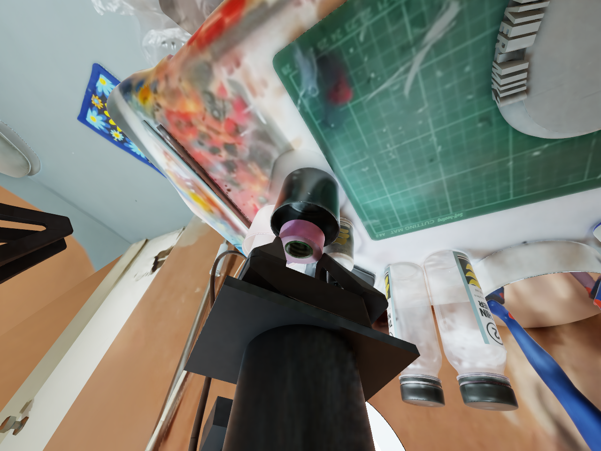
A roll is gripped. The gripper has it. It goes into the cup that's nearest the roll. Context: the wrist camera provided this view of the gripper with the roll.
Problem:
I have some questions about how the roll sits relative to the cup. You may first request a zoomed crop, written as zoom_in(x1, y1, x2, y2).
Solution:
zoom_in(250, 190, 360, 300)
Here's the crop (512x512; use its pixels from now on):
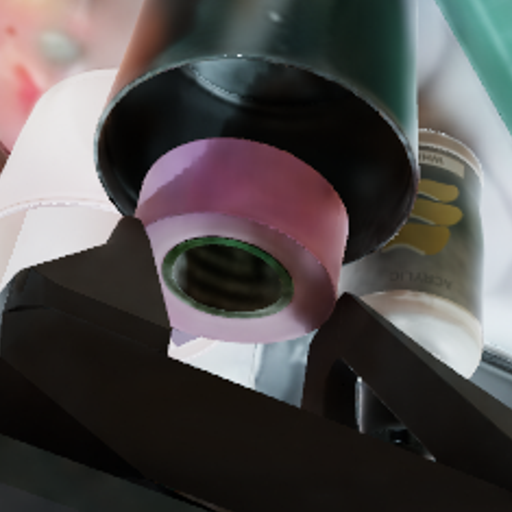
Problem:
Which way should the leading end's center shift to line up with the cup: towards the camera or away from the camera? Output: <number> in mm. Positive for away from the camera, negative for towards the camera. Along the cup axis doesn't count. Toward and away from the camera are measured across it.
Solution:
-5.2
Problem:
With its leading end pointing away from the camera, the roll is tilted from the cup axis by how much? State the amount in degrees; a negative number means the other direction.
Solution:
-1
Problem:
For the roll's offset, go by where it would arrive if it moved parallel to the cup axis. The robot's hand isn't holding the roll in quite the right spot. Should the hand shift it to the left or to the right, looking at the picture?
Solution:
It should shift it to the right.
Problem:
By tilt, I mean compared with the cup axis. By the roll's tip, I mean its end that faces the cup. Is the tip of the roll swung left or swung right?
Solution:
It's swung right.
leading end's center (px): (243, 210)
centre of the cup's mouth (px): (253, 177)
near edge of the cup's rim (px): (273, 62)
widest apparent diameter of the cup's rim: 317 px
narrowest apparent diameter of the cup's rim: 209 px
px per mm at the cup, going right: 5.0
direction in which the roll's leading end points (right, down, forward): [0.17, -0.74, 0.66]
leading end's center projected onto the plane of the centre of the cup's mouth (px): (246, 193)
